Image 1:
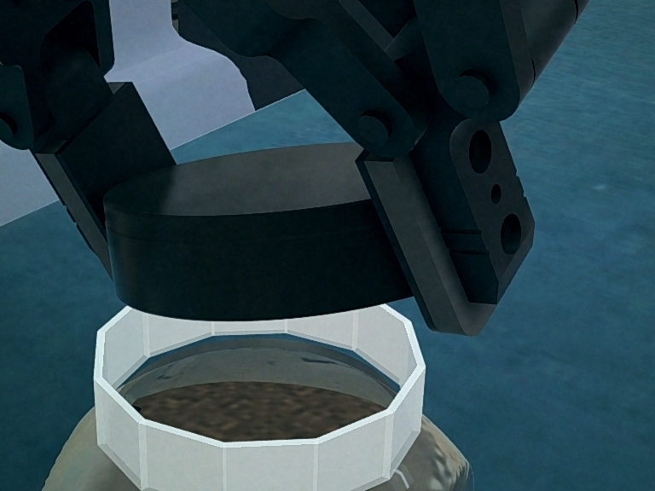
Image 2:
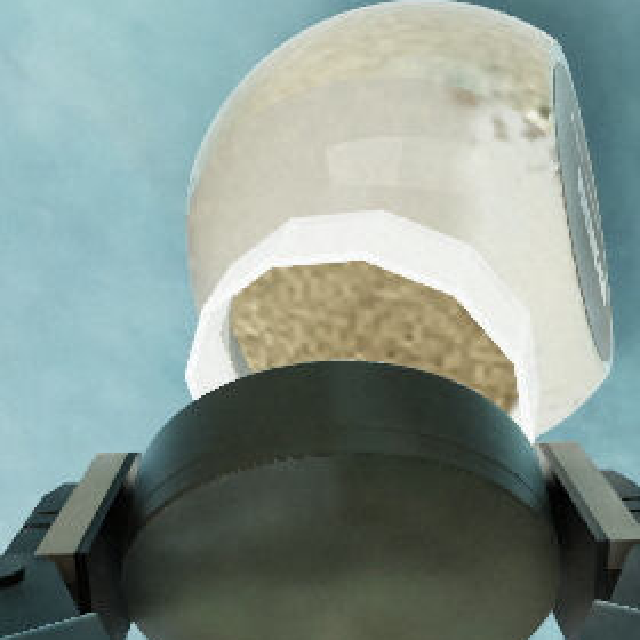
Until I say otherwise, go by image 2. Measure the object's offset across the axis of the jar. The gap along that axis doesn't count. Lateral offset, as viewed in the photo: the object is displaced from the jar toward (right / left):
Right
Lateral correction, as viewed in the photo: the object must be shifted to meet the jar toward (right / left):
Left
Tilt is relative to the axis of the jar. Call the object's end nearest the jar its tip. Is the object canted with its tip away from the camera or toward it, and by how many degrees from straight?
Tip toward the camera, 4°
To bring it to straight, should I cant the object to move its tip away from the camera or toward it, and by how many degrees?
Tip away from the camera, 4°
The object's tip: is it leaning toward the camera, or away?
toward
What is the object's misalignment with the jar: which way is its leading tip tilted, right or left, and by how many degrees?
Left, 16 degrees
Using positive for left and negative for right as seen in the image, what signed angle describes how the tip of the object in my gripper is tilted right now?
16°
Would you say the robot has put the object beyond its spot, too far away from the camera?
Yes
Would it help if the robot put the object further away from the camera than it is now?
No
